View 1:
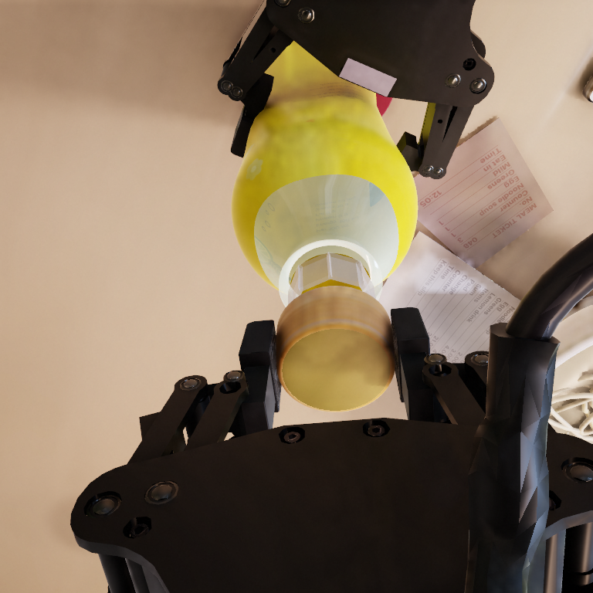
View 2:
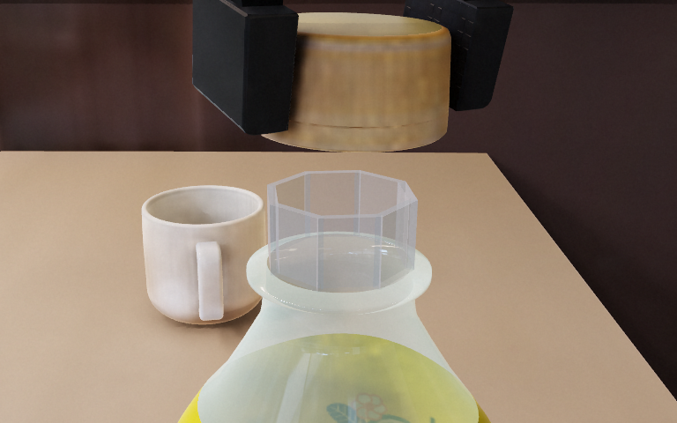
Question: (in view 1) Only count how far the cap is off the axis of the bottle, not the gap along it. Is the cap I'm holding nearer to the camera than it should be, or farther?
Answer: It's nearer than it should be.
